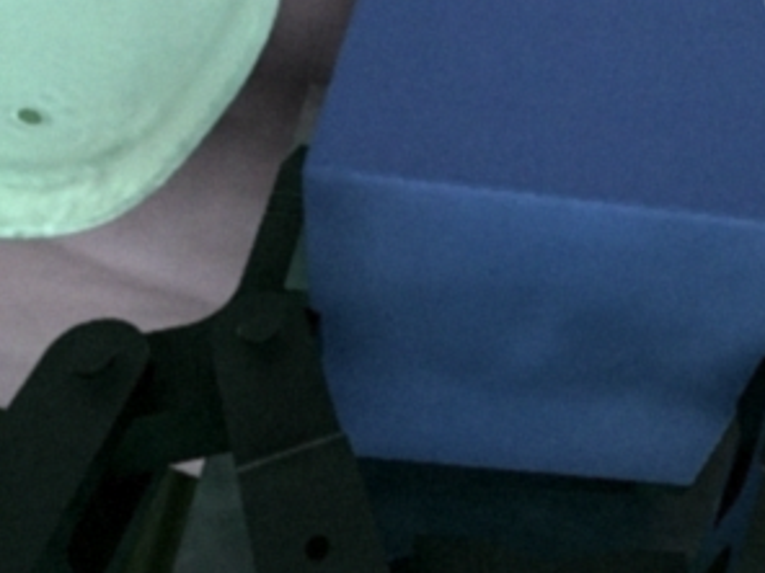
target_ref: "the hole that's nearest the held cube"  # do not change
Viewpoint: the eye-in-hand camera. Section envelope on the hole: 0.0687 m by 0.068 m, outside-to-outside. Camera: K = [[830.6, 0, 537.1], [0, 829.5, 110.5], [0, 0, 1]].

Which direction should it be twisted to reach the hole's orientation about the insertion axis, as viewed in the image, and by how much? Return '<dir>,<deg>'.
counterclockwise,2
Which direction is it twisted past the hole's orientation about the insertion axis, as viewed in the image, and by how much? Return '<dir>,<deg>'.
clockwise,2
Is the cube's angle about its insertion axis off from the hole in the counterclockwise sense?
No.
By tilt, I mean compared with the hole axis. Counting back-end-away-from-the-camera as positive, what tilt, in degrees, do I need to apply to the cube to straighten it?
-3 degrees
